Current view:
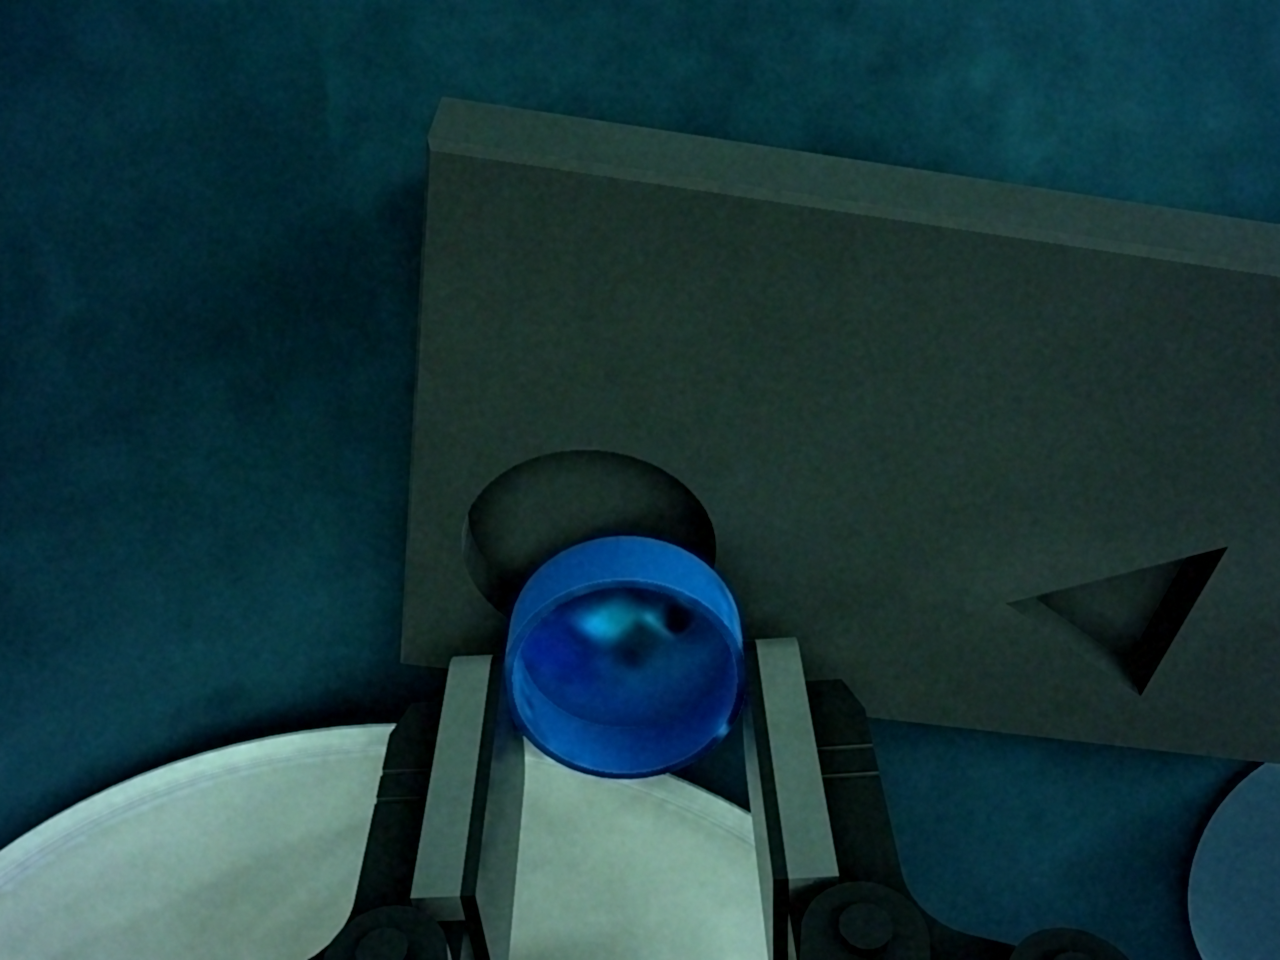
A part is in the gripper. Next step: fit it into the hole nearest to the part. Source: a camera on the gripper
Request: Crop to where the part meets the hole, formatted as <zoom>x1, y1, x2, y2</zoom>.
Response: <zoom>350, 320, 940, 910</zoom>
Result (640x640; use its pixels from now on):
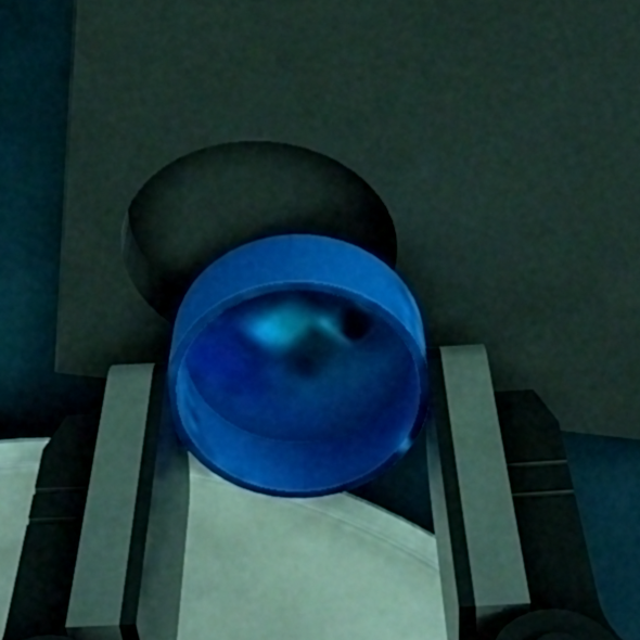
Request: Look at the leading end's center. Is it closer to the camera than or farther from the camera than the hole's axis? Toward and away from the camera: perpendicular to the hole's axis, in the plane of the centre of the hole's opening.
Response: Farther
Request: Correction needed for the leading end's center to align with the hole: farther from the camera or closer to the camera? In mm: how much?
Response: Closer, 10 mm
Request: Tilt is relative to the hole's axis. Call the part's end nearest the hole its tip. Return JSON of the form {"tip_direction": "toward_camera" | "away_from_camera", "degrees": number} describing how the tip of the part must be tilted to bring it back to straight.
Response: {"tip_direction": "toward_camera", "degrees": 12}
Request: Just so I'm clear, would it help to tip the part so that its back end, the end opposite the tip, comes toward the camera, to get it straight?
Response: No
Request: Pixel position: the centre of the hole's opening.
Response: (259, 251)
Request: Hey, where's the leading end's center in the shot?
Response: (298, 342)
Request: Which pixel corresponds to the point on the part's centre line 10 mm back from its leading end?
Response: (298, 391)
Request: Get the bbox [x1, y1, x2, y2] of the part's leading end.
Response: [173, 233, 423, 443]
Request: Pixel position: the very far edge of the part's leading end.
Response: (293, 443)
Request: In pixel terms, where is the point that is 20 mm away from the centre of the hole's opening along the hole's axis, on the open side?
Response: (250, 374)
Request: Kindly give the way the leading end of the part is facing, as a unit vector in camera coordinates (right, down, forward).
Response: [-0.01, -0.44, 0.90]
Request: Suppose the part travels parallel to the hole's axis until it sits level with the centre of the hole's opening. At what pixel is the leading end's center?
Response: (299, 312)
